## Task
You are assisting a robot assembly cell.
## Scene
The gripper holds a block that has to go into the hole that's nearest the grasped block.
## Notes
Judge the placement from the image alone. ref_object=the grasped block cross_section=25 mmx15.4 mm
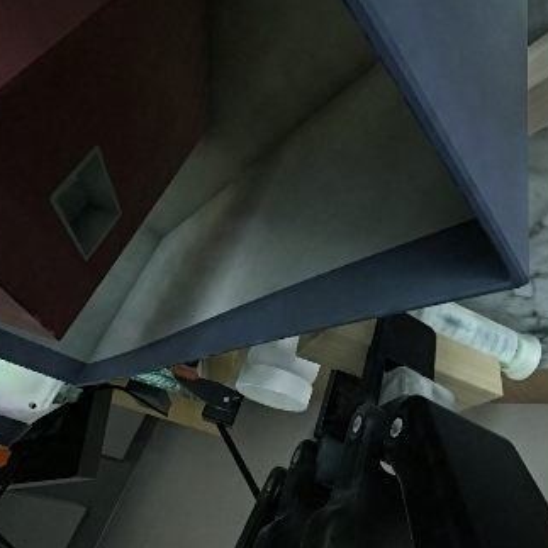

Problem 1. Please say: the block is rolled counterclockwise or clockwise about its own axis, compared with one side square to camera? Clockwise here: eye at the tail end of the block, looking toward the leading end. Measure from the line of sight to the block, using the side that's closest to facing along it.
clockwise
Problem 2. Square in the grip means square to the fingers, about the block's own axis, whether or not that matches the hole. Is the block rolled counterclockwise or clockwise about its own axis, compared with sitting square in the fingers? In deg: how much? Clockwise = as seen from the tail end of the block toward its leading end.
counterclockwise, 3°
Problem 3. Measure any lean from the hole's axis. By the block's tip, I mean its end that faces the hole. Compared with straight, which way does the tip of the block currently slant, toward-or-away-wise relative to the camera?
Toward the camera
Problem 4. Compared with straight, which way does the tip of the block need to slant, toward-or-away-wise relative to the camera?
Away from the camera
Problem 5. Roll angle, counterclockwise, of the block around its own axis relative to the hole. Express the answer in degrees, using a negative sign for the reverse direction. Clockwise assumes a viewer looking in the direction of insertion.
-8
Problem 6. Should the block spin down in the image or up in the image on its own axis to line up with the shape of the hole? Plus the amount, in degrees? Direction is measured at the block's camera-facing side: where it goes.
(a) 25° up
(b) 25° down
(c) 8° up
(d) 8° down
d
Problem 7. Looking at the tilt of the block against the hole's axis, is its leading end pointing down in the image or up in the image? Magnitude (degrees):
up, 1°
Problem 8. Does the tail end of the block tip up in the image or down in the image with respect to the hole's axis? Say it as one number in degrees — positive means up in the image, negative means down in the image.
-1
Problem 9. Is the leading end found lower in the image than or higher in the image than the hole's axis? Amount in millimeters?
lower, 9.7 mm
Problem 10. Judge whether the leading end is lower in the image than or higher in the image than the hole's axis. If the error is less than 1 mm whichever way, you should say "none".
lower
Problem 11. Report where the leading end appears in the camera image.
[313, 323]
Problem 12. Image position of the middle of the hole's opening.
[91, 207]
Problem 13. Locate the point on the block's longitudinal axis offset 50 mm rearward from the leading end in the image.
[431, 368]
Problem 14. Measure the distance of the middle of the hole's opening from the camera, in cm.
14.3 cm
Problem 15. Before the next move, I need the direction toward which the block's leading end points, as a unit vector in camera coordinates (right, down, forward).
[-0.86, -0.37, -0.36]
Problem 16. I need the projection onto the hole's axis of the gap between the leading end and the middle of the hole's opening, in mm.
75.1 mm
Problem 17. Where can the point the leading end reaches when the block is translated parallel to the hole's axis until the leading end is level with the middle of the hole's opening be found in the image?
[80, 237]
